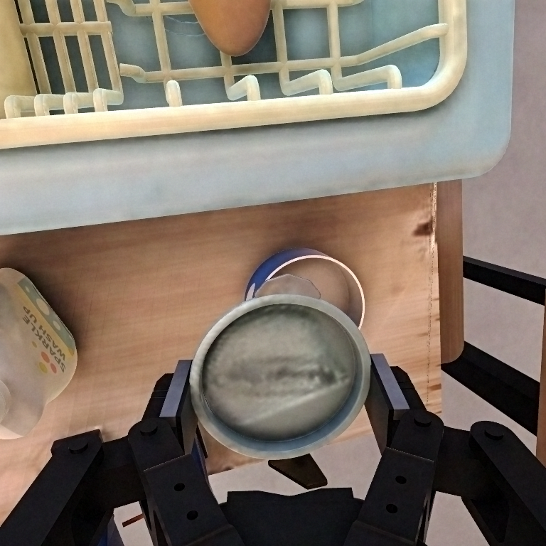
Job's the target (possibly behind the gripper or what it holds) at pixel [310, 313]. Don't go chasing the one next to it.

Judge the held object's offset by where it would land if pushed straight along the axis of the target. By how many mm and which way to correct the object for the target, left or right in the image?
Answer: 34 mm right
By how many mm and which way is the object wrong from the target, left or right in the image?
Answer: 34 mm left
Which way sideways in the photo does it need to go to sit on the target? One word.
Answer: right
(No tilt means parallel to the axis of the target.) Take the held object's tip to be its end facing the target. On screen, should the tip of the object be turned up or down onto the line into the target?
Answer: down
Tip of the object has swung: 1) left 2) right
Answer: 2
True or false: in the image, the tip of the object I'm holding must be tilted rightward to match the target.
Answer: False
